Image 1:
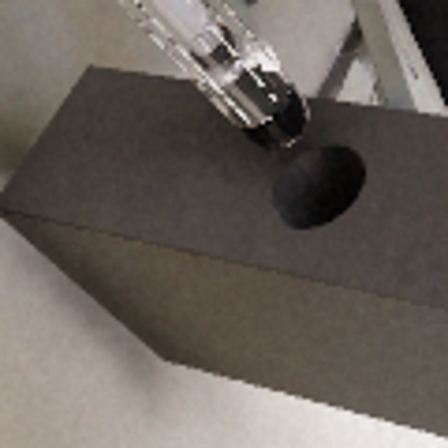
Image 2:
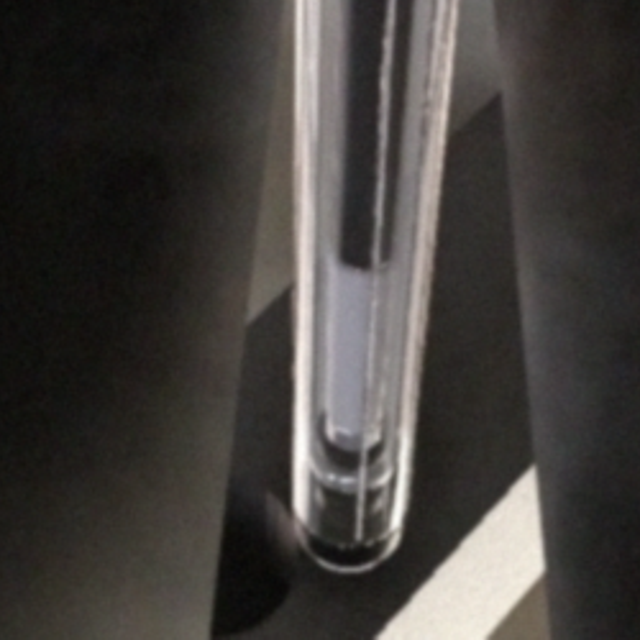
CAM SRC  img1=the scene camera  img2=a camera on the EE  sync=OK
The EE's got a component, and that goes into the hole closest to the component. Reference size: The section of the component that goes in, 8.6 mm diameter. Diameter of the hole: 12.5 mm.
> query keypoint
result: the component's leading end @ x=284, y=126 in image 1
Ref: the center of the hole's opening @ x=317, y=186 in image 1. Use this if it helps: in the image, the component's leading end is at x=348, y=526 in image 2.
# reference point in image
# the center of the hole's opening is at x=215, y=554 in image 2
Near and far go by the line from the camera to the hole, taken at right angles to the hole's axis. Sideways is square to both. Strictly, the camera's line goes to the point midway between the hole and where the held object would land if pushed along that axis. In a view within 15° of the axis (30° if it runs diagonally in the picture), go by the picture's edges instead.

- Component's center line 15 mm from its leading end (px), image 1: x=205, y=38
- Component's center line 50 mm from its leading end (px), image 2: x=372, y=100
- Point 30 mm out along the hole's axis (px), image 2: x=208, y=369
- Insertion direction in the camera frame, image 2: [-0.06, 0.65, 0.75]
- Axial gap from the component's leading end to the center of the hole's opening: 1.8 mm
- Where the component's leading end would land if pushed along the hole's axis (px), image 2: x=347, y=536
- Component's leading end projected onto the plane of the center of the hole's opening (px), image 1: x=291, y=136

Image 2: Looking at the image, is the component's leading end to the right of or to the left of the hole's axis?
Right

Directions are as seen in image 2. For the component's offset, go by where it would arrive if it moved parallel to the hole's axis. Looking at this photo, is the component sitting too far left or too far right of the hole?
It's sitting too far right.

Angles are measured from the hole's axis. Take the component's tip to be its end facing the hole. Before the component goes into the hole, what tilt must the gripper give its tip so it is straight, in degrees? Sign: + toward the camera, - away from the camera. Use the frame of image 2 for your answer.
-5°

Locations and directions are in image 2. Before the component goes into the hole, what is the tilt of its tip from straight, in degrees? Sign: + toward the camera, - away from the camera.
+5°

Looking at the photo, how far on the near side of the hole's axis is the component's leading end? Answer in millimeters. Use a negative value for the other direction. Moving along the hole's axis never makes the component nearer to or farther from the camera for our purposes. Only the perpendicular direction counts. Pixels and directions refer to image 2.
-1.5

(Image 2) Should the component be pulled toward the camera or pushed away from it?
pulled

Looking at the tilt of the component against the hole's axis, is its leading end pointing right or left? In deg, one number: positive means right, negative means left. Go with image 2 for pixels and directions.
1
